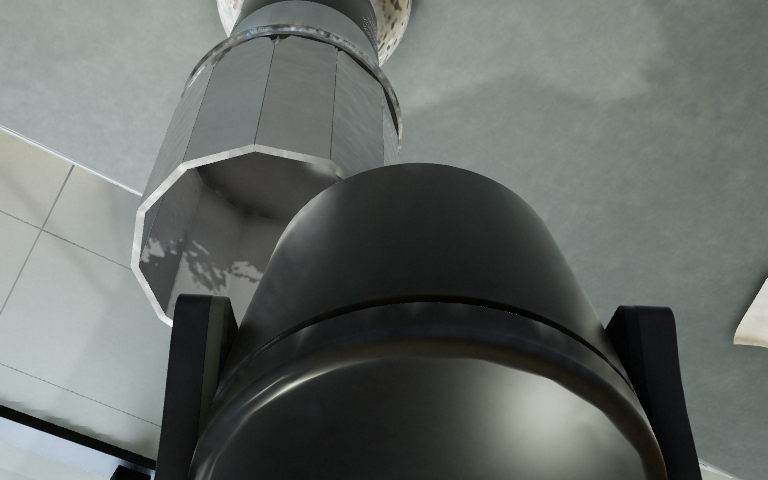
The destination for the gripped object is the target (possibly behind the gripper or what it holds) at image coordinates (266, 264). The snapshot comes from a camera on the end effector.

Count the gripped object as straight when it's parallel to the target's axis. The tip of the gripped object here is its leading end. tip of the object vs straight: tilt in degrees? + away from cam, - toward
+4°
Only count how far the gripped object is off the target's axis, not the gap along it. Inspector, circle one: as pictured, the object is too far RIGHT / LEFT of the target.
Right
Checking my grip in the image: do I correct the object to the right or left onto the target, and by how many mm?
Left, 26.3 mm
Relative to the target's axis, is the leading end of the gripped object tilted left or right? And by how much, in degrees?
0°
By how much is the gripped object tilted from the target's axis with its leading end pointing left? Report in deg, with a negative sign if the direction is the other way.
0
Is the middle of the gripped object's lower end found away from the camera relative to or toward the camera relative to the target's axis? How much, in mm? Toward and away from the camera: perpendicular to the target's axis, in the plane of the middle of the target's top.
3.8 mm toward
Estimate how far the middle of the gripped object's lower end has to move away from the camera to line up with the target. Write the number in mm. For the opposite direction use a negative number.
3.8
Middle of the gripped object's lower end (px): [414, 291]
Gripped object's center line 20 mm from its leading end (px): [420, 366]
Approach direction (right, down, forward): [-0.01, -0.58, 0.82]
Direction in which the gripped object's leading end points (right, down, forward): [-0.01, -0.52, 0.85]
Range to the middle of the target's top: 16.6 cm
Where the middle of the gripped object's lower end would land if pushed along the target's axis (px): [412, 254]
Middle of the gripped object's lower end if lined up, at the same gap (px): [260, 302]
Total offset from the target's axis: 26.5 mm
